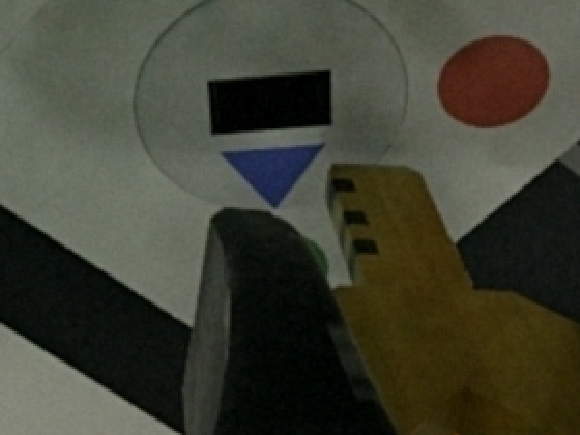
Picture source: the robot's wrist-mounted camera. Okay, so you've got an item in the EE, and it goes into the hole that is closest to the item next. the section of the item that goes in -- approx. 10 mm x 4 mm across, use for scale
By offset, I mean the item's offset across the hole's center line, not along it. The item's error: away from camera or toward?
Away from the camera.
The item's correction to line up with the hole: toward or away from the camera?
Toward
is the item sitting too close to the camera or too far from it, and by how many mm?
too far from the camera, 9.3 mm
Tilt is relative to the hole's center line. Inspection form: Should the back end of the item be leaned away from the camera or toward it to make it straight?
The back end should be leaned 5° away from the camera.
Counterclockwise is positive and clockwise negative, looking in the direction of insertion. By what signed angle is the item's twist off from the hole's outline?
-8°
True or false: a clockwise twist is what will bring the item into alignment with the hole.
False
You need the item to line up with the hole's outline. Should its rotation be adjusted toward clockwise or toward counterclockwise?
It should be adjusted toward counterclockwise.
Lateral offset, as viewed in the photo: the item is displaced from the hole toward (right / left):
Right
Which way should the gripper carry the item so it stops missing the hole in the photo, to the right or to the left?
It should carry it to the left.
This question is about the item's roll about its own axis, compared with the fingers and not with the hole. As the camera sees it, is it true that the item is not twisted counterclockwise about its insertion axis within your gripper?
No
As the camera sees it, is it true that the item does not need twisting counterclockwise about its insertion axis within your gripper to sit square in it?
Yes
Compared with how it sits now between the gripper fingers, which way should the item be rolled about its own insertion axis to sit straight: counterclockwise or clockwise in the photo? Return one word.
clockwise
